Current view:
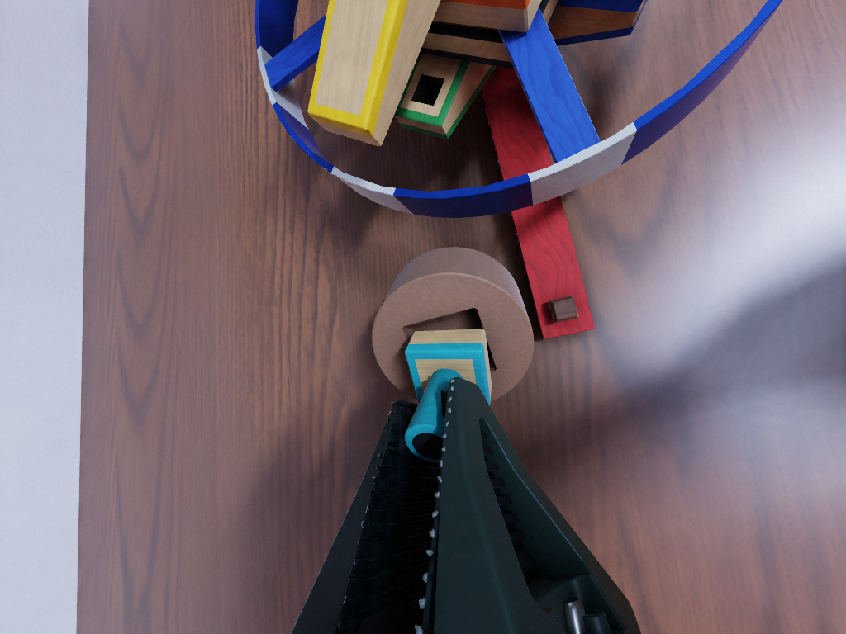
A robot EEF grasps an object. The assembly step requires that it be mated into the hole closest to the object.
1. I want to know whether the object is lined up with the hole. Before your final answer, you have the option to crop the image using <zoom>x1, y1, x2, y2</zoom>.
<zoom>350, 250, 600, 500</zoom>
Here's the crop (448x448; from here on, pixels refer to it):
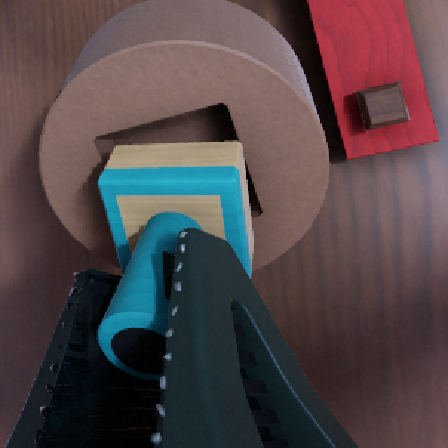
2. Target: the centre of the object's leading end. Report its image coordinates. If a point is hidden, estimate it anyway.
(185, 192)
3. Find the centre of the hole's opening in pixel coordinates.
(179, 177)
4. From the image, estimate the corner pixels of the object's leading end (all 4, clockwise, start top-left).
(113, 142), (242, 138), (254, 241), (137, 238)
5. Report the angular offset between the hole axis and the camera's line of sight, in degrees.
34°
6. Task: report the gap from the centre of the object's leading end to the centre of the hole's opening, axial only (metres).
0.0054 m
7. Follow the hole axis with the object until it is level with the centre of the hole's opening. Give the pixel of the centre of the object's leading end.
(186, 180)
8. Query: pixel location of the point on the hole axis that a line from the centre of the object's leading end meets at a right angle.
(178, 189)
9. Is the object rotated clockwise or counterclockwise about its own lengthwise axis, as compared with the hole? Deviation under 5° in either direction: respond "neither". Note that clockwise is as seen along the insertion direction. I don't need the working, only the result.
Clockwise
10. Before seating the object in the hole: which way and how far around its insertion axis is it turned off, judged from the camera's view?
clockwise 10°
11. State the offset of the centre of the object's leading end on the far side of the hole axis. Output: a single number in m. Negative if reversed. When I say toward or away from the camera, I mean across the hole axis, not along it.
+0.0008
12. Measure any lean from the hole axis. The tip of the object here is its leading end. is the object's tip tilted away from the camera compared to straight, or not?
no
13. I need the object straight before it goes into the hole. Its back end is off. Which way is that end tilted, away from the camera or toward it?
Away from the camera.
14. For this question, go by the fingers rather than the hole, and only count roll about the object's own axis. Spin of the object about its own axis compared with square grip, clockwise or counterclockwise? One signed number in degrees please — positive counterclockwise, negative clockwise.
-27
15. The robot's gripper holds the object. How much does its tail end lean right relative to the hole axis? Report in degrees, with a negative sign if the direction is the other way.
-6
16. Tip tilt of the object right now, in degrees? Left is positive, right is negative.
-6°
